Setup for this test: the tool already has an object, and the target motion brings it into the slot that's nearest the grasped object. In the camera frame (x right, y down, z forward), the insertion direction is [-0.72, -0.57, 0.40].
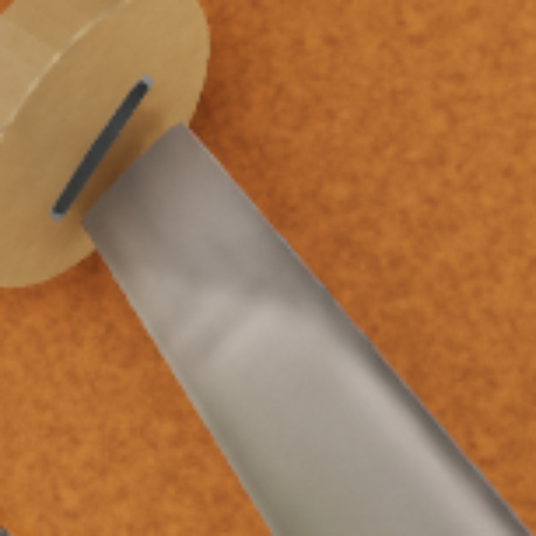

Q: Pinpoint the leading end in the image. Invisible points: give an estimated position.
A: (133, 175)
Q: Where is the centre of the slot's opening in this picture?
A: (99, 148)
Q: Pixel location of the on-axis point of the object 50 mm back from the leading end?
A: (250, 342)
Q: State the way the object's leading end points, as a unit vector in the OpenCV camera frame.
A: [-0.35, -0.60, 0.72]
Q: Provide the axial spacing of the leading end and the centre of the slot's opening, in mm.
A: 4 mm
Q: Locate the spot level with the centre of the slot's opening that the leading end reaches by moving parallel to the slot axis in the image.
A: (118, 165)
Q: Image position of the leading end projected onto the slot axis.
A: (114, 159)
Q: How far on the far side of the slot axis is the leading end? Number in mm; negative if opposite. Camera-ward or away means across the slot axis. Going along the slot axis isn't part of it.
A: 11
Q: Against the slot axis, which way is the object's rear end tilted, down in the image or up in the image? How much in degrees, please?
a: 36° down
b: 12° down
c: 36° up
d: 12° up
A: b
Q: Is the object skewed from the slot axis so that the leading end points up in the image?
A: Yes
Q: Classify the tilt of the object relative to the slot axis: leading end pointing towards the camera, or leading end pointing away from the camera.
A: Away
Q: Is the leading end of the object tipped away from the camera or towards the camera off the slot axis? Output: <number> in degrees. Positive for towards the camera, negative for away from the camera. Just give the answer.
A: -26
